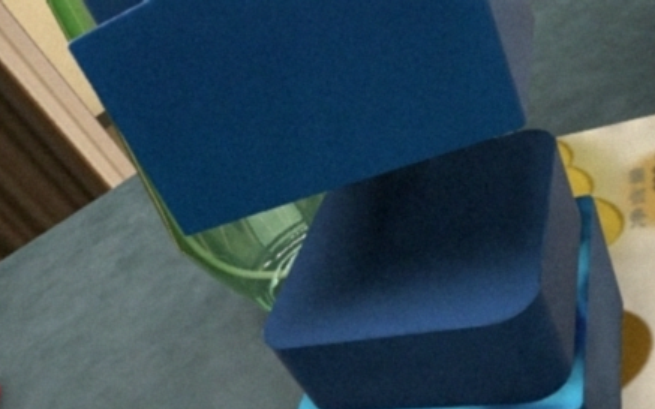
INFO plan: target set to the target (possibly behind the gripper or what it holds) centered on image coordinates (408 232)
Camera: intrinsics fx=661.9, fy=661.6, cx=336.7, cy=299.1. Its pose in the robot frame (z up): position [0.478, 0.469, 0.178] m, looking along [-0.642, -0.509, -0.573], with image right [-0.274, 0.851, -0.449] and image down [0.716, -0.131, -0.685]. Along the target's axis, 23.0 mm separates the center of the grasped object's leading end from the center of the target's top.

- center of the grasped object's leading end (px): [373, 118]
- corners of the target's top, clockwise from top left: [329, 180], [559, 119], [537, 318], [249, 351]
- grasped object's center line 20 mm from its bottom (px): [331, 21]
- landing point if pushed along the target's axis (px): [416, 205]
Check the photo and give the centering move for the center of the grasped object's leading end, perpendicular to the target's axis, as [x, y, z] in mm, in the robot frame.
[9.1, 0.1, 0.0]
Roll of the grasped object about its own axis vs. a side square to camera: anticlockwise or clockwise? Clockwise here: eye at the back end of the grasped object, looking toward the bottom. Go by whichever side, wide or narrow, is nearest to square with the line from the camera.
clockwise
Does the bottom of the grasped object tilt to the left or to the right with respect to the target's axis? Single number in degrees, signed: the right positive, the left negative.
-3
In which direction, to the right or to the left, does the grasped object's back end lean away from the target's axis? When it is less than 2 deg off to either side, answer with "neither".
right
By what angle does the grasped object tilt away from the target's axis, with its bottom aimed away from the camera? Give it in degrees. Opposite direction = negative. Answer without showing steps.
-9
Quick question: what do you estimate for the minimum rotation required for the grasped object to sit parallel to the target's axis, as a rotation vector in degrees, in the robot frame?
[-1, 9, 0]
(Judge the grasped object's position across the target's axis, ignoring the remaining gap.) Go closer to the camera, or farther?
Closer.
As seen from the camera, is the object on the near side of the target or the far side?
far
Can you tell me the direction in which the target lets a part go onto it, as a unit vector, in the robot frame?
[0.00, 0.00, -1.00]
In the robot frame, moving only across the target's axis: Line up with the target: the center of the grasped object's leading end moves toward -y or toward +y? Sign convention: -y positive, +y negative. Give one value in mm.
-0.1
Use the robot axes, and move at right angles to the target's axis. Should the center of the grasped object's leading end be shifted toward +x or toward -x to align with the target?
+x
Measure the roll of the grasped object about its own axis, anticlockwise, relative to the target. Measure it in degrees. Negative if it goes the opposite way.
6
